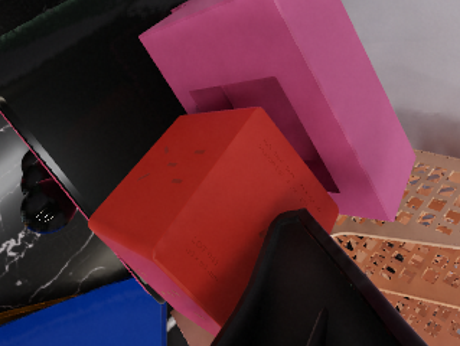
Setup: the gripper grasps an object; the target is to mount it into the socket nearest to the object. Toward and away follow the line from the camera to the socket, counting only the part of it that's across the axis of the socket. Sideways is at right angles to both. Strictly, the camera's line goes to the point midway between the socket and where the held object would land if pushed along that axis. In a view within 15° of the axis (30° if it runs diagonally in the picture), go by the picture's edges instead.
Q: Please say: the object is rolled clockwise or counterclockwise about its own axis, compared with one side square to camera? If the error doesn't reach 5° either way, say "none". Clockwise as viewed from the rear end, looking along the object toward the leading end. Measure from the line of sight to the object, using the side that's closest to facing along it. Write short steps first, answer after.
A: Across its leading end, its midline runs from (216, 109) to (291, 200)
Square to the camera, that would run from (203, 118) to (311, 197)
So it's rolled about 33° clockwise
Answer: Clockwise
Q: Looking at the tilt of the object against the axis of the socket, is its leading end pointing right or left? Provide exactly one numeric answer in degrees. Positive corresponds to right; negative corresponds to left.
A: -3
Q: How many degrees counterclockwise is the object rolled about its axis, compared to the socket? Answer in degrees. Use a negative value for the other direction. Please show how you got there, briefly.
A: Across its leading end, its midline runs from (216, 109) to (291, 200)
Matched to the socket, that would run from (218, 108) to (288, 200)
So it's rolled about 3° counterclockwise
Answer: 3
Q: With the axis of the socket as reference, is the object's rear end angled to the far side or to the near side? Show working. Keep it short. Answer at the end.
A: Leading end at (255, 156)
50 mm back along its center line: (185, 263)
If it were straight, that would be at (181, 255)
The difference has a component of 4.5 px to the far side
At about 0.81 px/mm, that's 4.5 / 0.81 = 5.6 mm
Its rear end leans asin(5.6 / 50) = 6° that way, so its leading end points to the near side
Answer: Far side
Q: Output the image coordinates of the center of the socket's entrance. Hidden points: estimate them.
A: (258, 138)
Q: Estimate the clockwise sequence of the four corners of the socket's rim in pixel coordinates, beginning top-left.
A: (188, 91), (275, 75), (341, 193), (246, 184)
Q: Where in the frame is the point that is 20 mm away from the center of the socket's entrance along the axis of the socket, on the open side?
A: (234, 169)
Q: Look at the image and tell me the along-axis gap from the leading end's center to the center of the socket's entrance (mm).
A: 8.7 mm
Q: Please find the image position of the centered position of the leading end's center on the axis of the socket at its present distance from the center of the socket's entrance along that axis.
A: (248, 151)
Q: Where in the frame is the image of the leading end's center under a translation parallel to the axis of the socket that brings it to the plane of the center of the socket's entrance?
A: (265, 143)
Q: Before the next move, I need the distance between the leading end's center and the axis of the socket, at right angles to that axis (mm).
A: 3.9 mm
